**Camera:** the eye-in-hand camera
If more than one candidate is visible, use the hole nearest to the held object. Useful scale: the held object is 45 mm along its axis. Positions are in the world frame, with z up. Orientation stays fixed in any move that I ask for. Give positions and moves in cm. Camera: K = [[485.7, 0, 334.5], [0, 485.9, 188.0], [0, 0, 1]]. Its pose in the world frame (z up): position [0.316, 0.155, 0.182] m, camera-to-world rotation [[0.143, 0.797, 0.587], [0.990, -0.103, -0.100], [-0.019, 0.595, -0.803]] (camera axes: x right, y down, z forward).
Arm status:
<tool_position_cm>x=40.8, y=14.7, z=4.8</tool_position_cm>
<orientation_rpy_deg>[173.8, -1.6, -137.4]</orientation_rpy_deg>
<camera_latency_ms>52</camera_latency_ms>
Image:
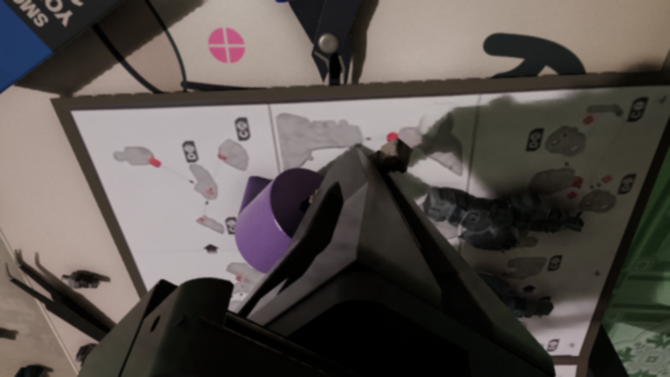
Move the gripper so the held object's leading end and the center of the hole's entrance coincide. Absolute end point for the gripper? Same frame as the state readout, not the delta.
x=40.9, y=14.4, z=5.0
